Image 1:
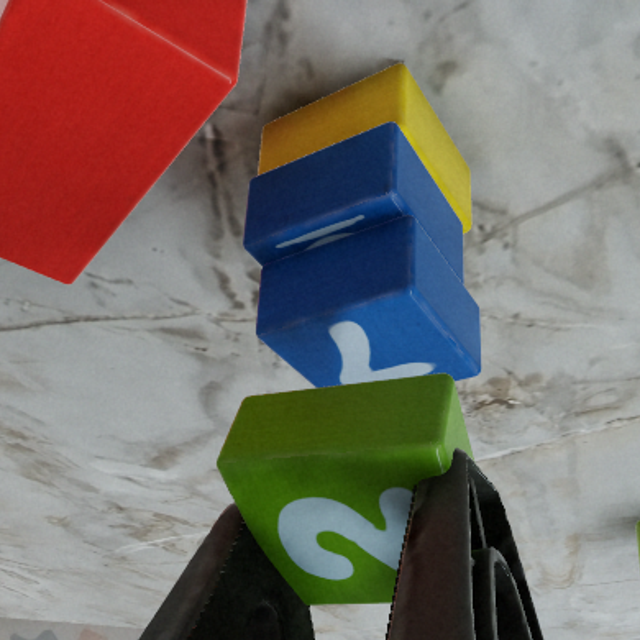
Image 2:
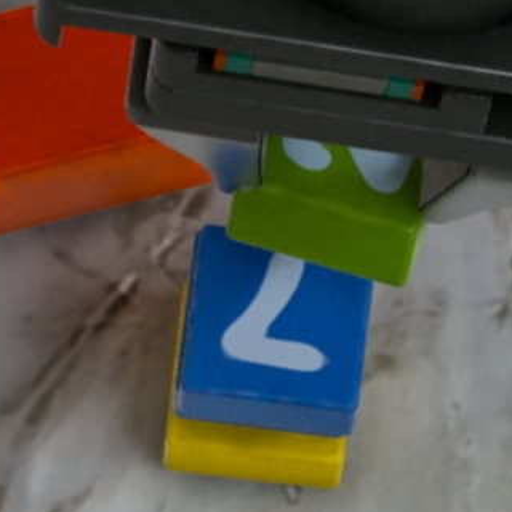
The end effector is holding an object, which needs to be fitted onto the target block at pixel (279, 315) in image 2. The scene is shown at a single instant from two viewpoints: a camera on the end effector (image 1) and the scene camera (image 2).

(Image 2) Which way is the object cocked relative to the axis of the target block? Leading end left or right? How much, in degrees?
2.0° left
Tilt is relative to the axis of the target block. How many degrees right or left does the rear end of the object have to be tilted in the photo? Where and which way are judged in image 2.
2.0° left.
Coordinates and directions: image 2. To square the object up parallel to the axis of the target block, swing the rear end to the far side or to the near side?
near side
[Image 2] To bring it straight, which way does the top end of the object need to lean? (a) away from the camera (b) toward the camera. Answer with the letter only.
b
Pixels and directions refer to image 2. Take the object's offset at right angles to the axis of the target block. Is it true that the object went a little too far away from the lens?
Yes
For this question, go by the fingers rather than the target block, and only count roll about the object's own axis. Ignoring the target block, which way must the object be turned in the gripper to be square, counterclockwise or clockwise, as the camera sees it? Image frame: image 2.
It must be turned counterclockwise in the gripper.
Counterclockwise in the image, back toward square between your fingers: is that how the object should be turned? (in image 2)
Yes
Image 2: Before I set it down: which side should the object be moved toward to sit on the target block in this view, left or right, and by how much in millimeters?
Left, 6.2 millimeters
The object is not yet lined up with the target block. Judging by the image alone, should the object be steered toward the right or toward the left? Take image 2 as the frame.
Toward the left
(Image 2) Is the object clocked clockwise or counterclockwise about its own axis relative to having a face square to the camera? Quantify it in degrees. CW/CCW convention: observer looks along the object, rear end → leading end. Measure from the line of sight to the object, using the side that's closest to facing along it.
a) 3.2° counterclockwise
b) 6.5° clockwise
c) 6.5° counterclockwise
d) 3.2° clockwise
b
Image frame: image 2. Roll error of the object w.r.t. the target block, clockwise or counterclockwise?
clockwise
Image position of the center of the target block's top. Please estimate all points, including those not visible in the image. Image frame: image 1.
(371, 358)
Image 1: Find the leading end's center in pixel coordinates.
(371, 462)
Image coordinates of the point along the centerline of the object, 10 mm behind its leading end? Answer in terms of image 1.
(358, 514)
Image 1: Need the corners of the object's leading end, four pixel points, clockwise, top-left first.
(240, 392), (453, 366), (494, 527), (307, 537)
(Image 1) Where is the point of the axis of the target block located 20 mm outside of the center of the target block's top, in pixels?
(368, 470)
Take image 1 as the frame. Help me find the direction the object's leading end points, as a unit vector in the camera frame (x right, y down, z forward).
[0.21, -0.69, 0.69]
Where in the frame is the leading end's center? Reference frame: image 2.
(337, 202)
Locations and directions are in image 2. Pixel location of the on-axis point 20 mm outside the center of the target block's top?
(285, 273)
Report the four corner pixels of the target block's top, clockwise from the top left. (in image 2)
(200, 221), (377, 241), (360, 410), (181, 390)
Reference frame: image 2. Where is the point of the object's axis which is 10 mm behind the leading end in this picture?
(346, 158)
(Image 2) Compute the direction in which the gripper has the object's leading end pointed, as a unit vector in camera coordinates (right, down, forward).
[-0.12, 0.66, 0.74]
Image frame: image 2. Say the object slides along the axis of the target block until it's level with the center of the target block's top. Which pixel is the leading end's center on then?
(329, 255)
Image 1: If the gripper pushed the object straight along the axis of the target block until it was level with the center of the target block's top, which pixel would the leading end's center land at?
(375, 313)
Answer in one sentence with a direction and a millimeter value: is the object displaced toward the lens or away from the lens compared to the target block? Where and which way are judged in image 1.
It is displaced 12.7 mm toward the lens.
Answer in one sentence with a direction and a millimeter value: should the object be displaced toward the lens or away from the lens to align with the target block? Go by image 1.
It should be displaced 12.7 mm away from the lens.
